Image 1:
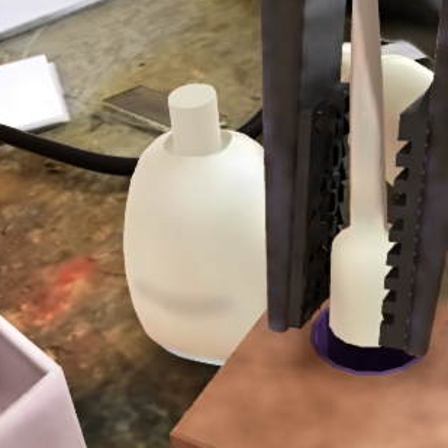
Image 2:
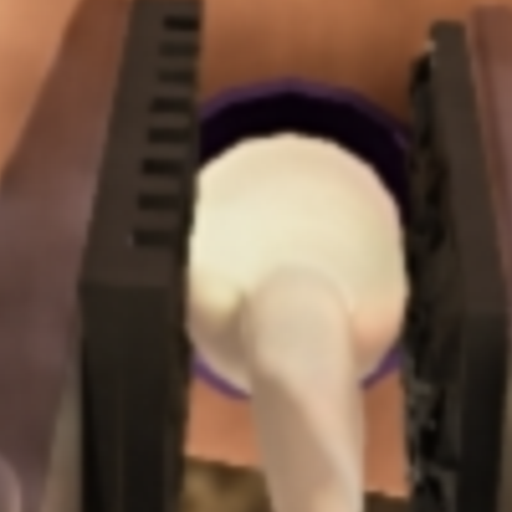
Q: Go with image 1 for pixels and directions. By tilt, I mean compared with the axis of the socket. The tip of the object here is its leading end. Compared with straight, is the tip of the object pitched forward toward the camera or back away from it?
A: The tip is pitched forward toward the camera.
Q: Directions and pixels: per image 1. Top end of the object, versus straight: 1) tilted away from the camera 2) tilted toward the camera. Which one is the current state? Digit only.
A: 1
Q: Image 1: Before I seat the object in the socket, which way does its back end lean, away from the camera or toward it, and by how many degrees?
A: Away from the camera, by 5 degrees.
